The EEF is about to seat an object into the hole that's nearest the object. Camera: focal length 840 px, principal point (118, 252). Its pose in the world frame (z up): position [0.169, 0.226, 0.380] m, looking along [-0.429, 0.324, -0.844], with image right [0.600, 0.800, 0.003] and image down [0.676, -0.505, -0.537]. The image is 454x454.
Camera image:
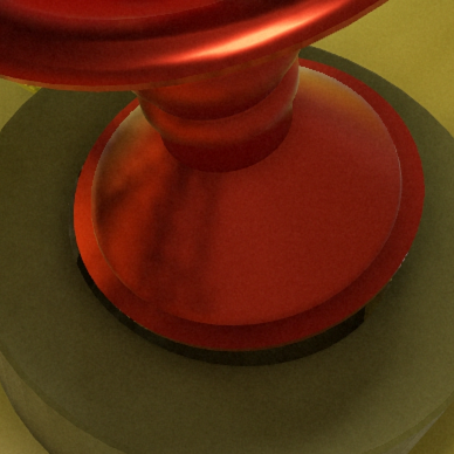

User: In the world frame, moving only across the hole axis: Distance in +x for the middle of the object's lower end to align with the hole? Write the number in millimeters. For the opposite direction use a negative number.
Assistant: -2.9
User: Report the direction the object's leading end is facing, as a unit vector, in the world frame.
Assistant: [0.11, 0.22, -0.97]
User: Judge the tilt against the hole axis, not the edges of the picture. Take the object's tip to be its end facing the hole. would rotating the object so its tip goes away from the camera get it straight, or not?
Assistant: no
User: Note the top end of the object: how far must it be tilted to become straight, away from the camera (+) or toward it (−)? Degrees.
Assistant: 6°
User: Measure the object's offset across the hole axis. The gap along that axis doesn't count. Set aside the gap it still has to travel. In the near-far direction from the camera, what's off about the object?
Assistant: It's too near the camera.
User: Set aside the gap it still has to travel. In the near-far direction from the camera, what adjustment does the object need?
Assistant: Move it farther from the camera.
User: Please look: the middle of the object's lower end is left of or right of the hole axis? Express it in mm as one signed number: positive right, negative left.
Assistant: +0.8
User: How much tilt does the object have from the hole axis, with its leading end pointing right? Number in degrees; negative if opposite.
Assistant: +13
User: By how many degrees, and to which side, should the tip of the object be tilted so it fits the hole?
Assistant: 13° to the left
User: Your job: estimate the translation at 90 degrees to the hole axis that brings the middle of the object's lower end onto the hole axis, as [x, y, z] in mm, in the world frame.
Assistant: [-2.9, 2.2, 0.0]
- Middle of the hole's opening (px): (232, 216)
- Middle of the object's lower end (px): (241, 193)
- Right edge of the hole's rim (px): (398, 249)
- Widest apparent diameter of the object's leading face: 348 px
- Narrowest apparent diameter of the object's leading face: 286 px
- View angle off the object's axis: 34 degrees
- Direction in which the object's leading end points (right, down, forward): [0.24, 0.49, 0.84]
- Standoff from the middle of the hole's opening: 12.5 mm
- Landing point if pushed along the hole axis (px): (233, 230)
